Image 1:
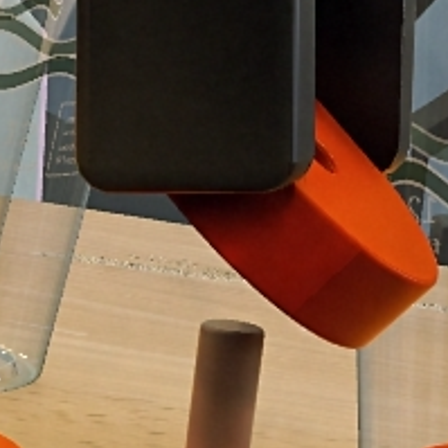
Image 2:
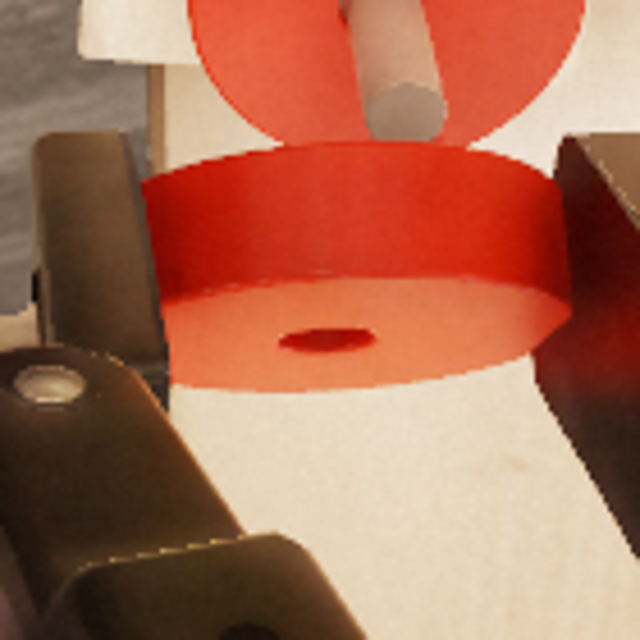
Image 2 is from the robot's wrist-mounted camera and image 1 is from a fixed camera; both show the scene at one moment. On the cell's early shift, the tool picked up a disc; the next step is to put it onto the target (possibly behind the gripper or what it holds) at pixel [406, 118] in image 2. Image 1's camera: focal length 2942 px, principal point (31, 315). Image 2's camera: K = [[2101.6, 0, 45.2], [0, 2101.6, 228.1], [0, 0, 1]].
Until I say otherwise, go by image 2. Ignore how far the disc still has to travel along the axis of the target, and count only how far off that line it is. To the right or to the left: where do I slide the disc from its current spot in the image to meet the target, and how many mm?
To the right, 7.8 mm
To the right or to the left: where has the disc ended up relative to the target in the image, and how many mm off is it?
To the left, 7.8 mm
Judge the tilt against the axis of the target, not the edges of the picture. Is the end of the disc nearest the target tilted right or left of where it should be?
right
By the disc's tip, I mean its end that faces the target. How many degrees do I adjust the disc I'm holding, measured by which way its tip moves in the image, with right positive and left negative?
-4.8°
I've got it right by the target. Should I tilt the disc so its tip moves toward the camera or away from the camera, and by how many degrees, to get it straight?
Tip away from the camera, 39.3°
